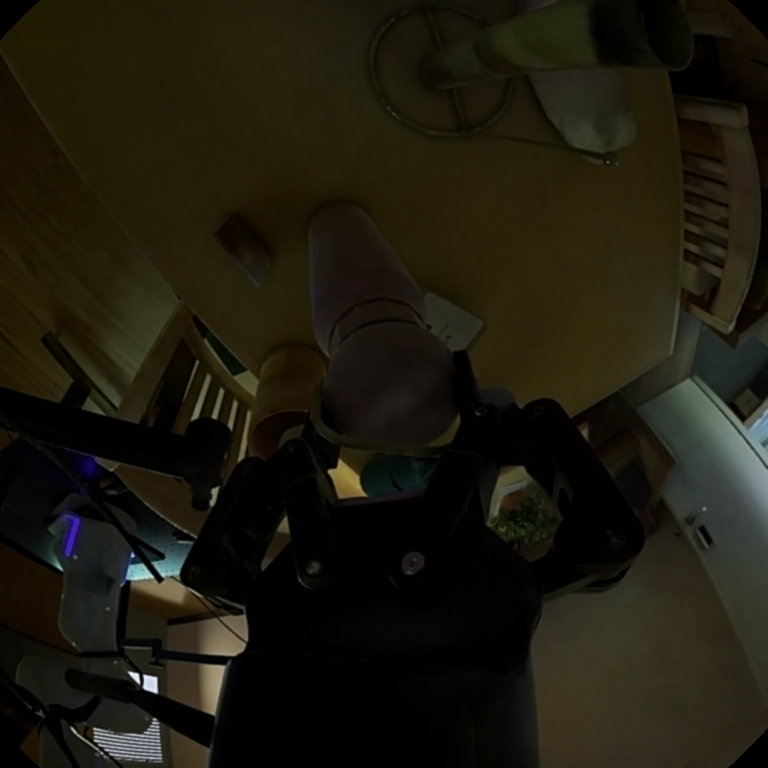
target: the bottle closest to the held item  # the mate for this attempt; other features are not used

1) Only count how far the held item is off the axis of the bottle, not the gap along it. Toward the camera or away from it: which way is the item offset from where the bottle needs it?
Toward
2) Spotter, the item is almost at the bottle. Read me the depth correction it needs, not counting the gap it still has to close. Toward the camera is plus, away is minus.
-4.4 mm
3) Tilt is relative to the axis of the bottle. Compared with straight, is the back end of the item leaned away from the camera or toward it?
Toward the camera
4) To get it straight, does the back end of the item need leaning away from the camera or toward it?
Away from the camera
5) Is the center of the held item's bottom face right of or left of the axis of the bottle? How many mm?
right, 1.3 mm
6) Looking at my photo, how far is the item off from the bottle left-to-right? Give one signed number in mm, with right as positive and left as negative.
+1.3 mm
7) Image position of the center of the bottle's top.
(384, 361)
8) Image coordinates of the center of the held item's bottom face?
(393, 380)
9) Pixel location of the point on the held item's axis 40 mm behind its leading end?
(389, 440)
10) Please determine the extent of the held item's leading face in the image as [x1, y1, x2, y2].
[329, 321, 458, 428]
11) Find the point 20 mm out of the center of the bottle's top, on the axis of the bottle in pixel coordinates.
(393, 387)
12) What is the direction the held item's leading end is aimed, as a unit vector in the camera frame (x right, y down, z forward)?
[0.06, -0.57, 0.82]
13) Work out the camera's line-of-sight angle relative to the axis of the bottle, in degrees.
38 degrees
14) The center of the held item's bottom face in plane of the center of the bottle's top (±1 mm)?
no
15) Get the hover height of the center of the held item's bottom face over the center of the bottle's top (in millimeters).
20.4 mm
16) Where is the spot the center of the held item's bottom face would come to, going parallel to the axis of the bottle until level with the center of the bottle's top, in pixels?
(384, 354)
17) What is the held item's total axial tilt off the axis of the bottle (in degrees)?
16 degrees
